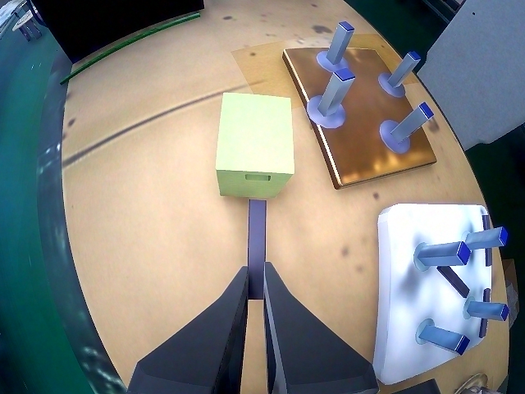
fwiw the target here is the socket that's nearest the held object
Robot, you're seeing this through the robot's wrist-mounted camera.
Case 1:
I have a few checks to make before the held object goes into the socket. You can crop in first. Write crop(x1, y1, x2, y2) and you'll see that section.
crop(210, 170, 330, 290)
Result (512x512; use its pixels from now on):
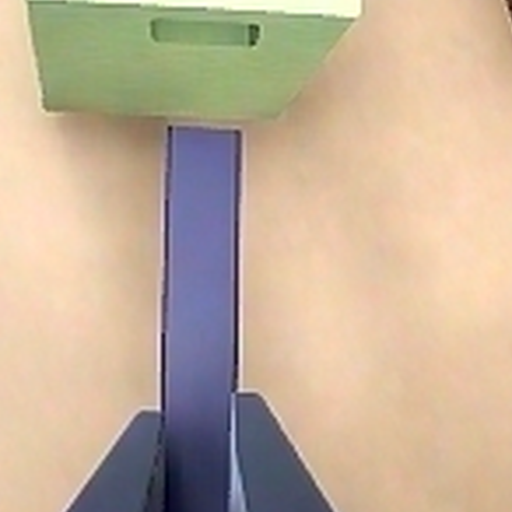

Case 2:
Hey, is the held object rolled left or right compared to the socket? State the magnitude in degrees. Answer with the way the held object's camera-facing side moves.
0.4° left

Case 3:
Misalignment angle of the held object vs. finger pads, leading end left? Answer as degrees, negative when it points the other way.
-0.1

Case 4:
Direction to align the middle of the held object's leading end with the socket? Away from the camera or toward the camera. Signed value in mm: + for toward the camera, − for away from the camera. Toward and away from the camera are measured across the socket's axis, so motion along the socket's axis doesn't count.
5

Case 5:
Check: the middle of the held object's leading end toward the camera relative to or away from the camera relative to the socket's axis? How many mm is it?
5 mm away
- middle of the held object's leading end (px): (205, 127)
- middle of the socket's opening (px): (204, 33)
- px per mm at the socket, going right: 8.2

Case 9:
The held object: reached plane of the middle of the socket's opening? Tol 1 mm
no
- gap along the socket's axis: 10 mm
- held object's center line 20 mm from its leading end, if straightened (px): (202, 288)
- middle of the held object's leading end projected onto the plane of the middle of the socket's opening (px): (206, 47)
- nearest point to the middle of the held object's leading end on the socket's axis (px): (203, 116)
